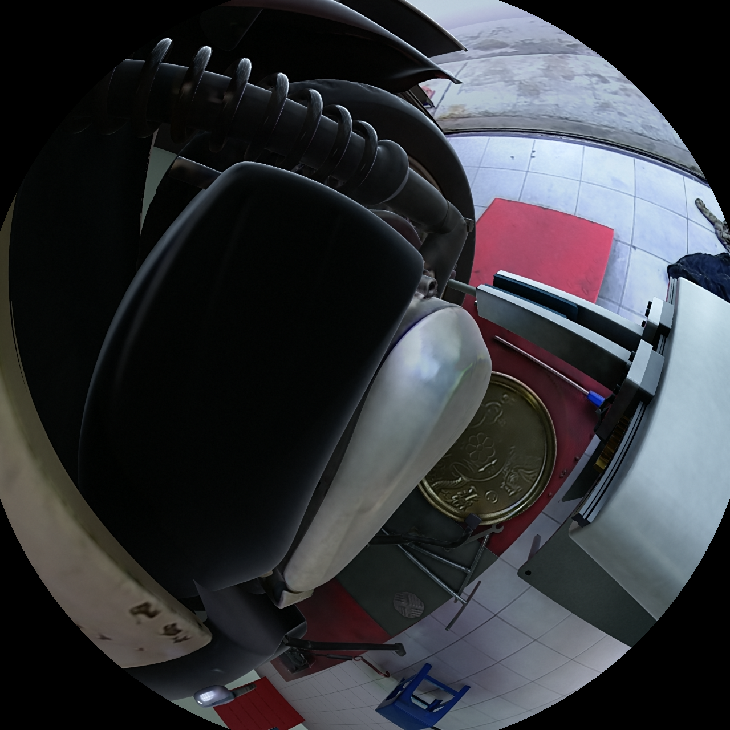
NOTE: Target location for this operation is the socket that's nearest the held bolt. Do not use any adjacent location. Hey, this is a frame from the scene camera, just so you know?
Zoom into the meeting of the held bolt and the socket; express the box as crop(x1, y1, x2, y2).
crop(410, 240, 510, 340)
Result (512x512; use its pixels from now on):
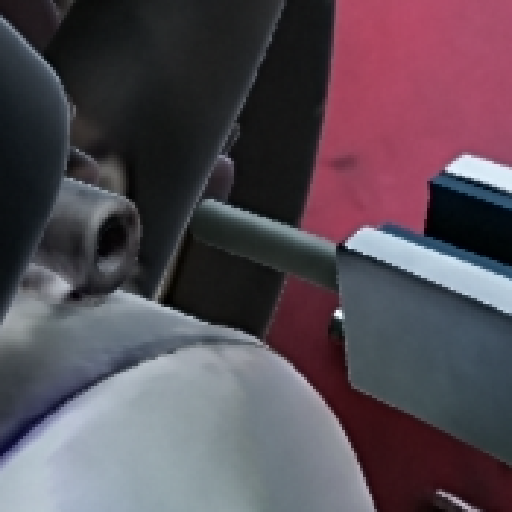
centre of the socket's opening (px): [112, 248]
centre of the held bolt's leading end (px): [202, 219]
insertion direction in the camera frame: [-0.64, -0.45, 0.62]
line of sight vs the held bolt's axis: 49°
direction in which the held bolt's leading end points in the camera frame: [-0.49, -0.46, 0.74]
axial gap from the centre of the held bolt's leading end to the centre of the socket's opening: 11 mm
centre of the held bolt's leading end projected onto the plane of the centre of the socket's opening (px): [139, 197]

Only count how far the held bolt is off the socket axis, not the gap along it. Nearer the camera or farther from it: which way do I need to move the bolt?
Nearer the camera.

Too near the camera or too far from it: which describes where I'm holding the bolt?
Too far from it.

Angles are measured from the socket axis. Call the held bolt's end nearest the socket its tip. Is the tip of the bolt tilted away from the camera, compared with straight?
Yes

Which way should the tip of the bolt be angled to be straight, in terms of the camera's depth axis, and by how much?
Toward the camera, 11°
